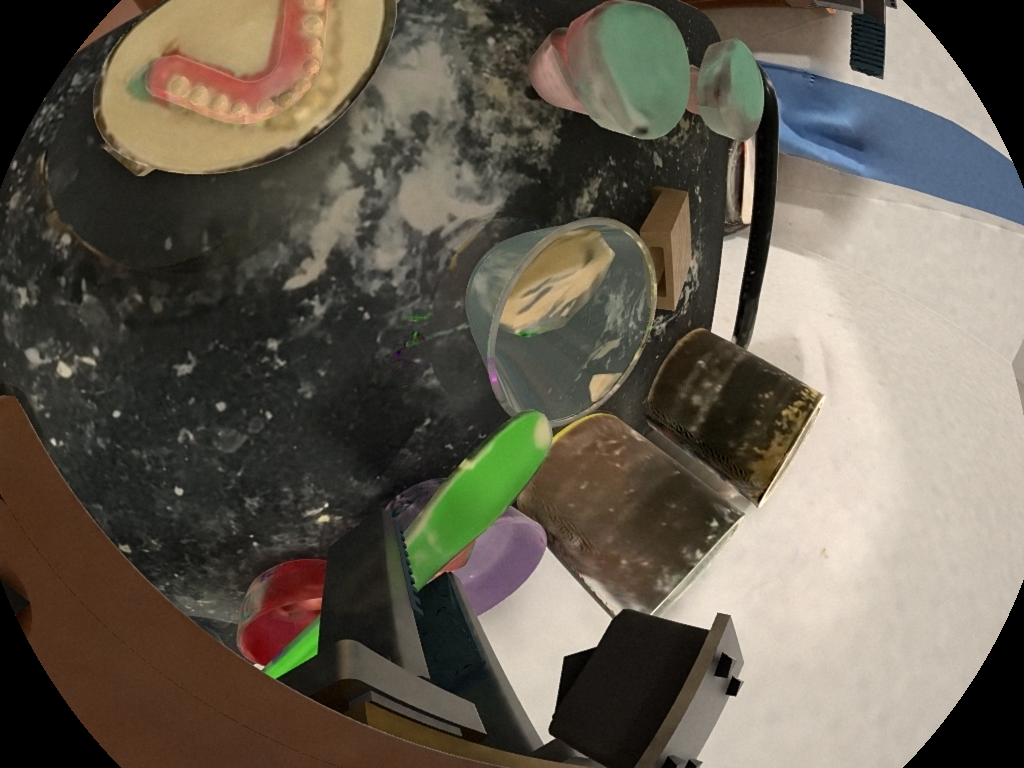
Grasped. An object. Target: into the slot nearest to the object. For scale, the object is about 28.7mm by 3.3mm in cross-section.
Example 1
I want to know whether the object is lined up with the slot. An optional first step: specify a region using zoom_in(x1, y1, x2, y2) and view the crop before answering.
zoom_in(260, 160, 860, 760)
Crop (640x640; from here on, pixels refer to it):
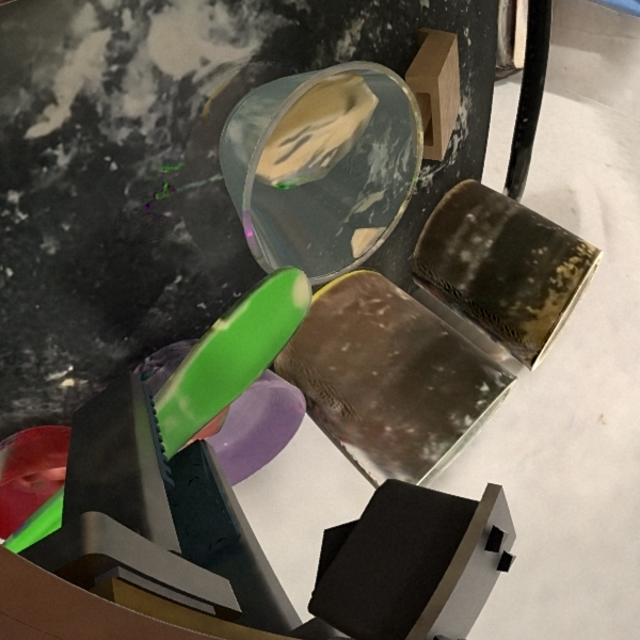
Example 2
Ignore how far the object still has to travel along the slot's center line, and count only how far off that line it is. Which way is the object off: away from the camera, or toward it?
toward
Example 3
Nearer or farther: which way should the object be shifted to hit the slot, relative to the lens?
Farther
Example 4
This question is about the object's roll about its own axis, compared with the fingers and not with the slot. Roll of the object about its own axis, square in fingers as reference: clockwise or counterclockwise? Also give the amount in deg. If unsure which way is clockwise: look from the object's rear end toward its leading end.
13° clockwise
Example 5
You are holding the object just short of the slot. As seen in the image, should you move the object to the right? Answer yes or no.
Yes
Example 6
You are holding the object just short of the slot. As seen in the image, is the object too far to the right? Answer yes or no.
No
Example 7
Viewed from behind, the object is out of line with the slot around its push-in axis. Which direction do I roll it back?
Clockwise
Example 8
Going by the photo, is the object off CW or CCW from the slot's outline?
It's off 11° CCW.
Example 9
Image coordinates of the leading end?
(306, 279)
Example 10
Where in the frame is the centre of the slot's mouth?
(424, 120)
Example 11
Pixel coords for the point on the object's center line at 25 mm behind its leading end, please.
(259, 330)
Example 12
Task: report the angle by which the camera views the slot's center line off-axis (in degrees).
35
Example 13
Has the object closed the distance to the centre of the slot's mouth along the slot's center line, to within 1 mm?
No
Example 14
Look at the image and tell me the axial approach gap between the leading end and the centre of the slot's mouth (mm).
115.5
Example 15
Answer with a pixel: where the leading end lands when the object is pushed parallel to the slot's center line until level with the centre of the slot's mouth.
(403, 106)
